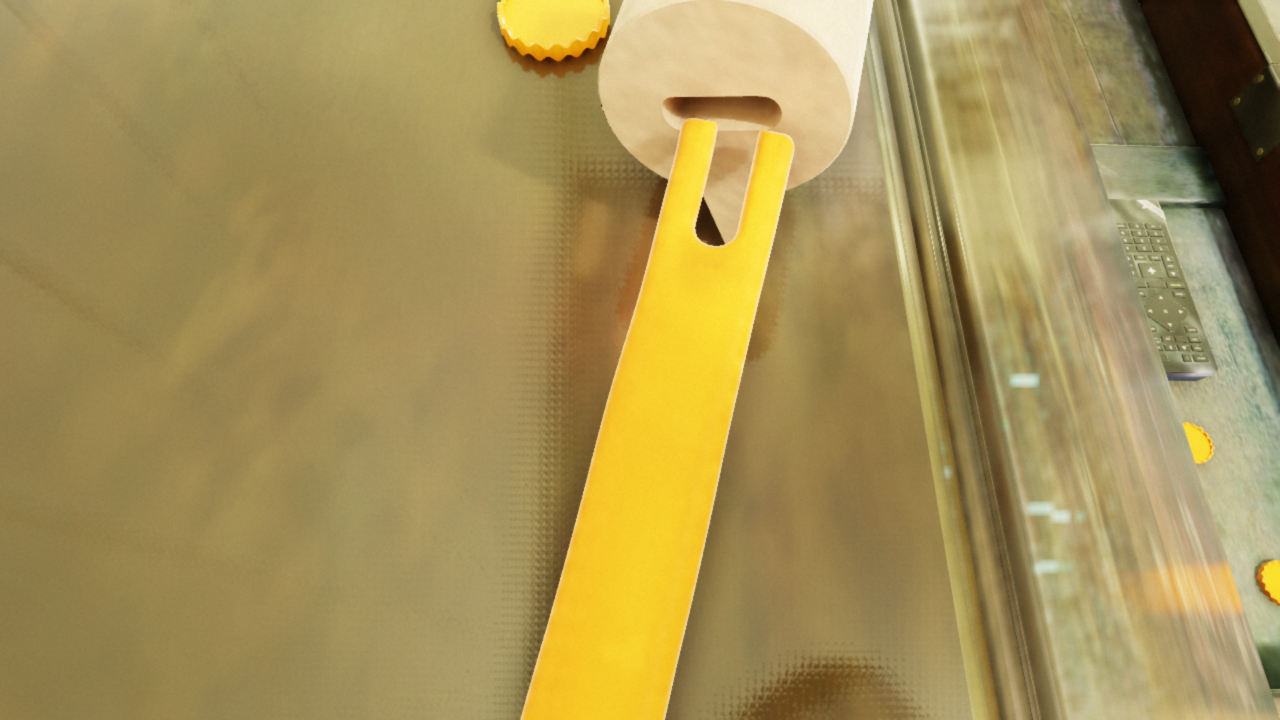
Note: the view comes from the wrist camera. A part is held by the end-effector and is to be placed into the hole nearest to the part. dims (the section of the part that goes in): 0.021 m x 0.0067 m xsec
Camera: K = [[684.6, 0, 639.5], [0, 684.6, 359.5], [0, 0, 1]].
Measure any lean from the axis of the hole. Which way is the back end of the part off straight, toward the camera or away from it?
Away from the camera, by 7°.

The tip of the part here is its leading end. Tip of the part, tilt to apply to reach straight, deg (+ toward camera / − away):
-7°

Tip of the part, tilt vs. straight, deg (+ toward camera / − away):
7°

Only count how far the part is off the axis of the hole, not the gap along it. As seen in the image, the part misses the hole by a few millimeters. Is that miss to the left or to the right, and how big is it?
To the right, 4.1 mm

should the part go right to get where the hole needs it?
no

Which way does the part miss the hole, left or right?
right

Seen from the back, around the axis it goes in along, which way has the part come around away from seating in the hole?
Clockwise

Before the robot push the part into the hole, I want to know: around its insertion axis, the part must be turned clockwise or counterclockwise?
Counterclockwise

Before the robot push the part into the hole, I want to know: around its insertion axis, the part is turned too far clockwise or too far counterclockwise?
Too far clockwise
